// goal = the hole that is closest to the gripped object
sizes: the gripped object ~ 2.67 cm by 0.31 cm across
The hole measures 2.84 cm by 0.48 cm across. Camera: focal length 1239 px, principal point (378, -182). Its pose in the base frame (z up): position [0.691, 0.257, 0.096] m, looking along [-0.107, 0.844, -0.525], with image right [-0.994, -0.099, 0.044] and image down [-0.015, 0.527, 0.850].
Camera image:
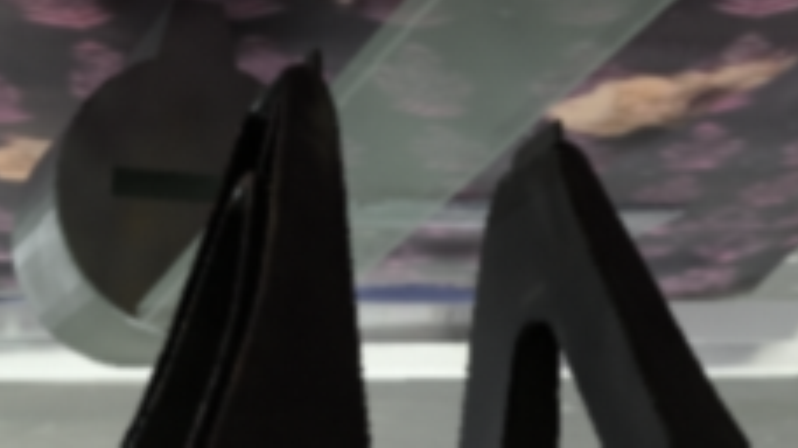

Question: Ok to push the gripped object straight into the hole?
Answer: Not yet. Swing the gripped object's back end 11 deg down in the image, pivoting on its leading end. Roll it 3 deg clockwise, as seen from its back end. Move the gripped object 23.7 mm up in the image. Then slide it straight in.

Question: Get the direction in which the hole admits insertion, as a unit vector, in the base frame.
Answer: [0.34, 0.94, 0.00]

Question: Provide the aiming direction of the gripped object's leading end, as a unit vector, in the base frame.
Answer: [0.37, 0.91, 0.18]

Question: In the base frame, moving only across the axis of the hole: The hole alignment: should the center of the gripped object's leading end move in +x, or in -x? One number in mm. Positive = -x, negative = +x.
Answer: 0.7

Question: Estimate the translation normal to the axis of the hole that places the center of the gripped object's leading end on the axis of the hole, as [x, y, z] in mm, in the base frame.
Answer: [-0.7, 0.2, -23.7]

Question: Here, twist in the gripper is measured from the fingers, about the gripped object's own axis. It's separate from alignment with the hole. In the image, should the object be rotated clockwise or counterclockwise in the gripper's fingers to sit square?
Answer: clockwise

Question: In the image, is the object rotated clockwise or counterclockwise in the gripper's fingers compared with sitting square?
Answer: counterclockwise

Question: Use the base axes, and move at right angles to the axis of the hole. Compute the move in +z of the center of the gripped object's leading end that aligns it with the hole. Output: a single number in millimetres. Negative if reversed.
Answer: -23.7

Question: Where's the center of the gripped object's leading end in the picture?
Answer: (224, 316)

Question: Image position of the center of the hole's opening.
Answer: (195, 187)

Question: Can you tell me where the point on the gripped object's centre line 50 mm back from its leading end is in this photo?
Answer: (378, 162)

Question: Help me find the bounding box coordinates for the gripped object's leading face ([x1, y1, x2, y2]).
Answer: [136, 304, 307, 328]

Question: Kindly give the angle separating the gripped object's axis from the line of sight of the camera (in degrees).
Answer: 30 deg

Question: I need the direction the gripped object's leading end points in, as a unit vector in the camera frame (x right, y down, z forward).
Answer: [-0.45, 0.63, 0.63]

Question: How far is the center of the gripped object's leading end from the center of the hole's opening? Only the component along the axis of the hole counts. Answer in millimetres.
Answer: 18.2 mm

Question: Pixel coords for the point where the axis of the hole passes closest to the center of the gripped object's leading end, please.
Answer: (232, 157)

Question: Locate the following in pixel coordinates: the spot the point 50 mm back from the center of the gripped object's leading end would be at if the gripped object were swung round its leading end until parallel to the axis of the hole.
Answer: (369, 236)

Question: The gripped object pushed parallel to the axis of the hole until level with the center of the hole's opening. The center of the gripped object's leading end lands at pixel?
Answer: (185, 337)
